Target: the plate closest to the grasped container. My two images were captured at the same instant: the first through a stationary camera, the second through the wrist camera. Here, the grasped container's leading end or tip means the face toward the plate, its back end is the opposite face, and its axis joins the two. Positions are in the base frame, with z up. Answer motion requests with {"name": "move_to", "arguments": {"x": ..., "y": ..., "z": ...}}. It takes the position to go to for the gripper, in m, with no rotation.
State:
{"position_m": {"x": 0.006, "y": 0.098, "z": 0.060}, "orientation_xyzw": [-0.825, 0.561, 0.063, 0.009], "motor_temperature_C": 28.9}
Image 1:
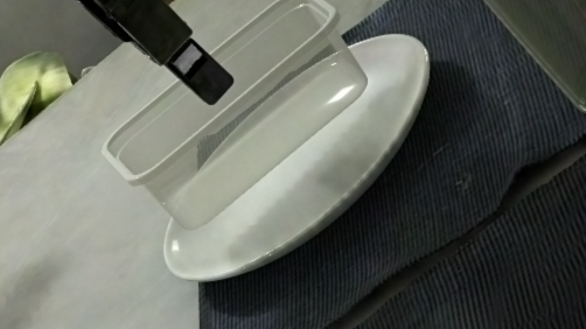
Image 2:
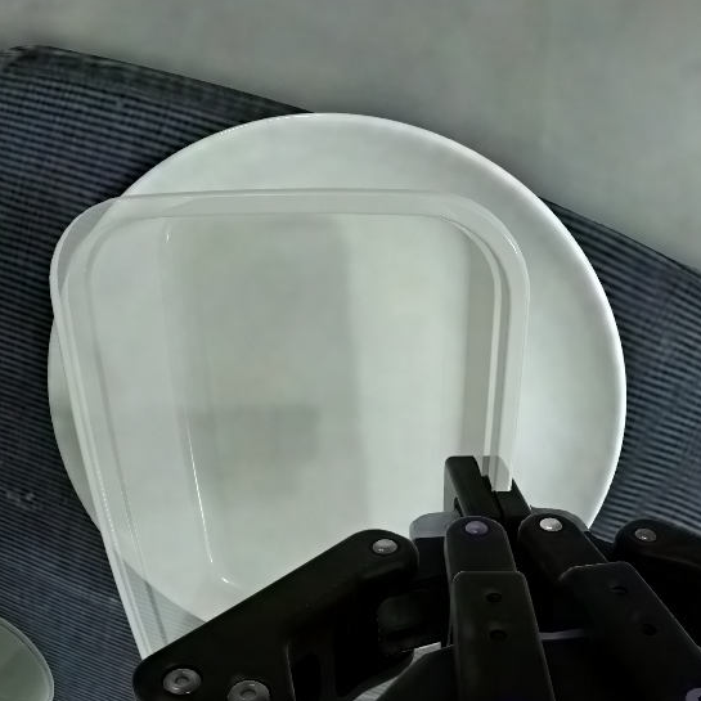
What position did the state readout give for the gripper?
{"x": 0.006, "y": 0.098, "z": 0.060}
